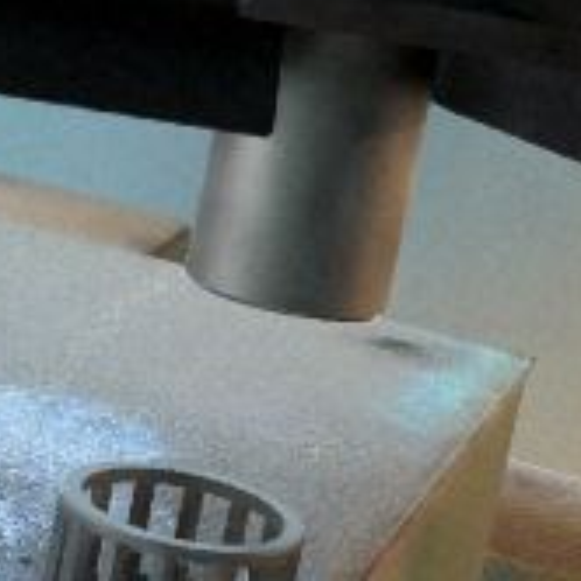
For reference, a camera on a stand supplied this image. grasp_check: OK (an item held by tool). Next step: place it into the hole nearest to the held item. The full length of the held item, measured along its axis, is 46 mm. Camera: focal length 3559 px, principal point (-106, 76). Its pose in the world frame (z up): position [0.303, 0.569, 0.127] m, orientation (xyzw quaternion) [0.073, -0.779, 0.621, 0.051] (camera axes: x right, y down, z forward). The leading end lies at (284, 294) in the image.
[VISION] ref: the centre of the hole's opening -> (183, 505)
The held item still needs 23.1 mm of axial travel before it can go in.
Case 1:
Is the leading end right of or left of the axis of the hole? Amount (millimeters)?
Right, 5.6 mm
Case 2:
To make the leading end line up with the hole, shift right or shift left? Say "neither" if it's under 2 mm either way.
Left
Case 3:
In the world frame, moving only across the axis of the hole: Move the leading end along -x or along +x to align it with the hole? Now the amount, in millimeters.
+x, 5.6 mm
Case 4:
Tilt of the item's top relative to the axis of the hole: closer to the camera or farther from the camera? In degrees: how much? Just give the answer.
Farther, 3 deg
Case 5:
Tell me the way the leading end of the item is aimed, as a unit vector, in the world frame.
[0.00, 0.06, -1.00]
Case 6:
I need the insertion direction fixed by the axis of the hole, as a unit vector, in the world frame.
[0.00, 0.00, -1.00]
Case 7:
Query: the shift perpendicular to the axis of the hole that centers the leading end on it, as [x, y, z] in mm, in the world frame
[5.6, -0.2, 0.0]
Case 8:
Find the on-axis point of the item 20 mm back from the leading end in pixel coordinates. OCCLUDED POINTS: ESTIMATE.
(325, 93)
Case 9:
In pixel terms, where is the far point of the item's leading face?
(288, 274)
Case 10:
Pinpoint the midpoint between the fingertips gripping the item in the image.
(307, 34)
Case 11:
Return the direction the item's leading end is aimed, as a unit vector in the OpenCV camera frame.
[-0.18, 0.97, 0.17]
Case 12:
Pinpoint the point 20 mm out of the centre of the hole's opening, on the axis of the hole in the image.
(221, 313)
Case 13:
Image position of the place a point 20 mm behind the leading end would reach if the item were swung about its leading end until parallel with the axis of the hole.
(325, 96)
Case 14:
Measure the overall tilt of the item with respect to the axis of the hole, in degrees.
3 deg
